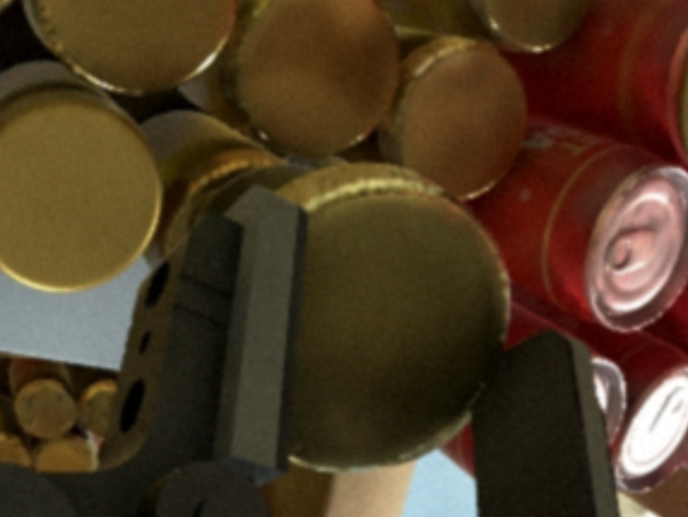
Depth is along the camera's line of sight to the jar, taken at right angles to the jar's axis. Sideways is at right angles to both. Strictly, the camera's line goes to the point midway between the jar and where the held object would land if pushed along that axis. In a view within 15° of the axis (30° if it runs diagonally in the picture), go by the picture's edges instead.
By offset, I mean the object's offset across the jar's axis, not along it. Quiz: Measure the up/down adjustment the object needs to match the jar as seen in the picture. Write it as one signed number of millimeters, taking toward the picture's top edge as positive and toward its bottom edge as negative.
-0.9 mm
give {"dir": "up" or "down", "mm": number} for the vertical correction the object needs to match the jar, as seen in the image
{"dir": "down", "mm": 0.9}
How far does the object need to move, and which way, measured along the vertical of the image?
0.9 mm toward the bottom
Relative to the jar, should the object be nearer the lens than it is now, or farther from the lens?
Farther
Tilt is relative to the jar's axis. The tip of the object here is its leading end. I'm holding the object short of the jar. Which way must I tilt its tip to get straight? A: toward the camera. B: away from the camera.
A
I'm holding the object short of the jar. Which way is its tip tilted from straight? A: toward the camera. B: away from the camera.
B
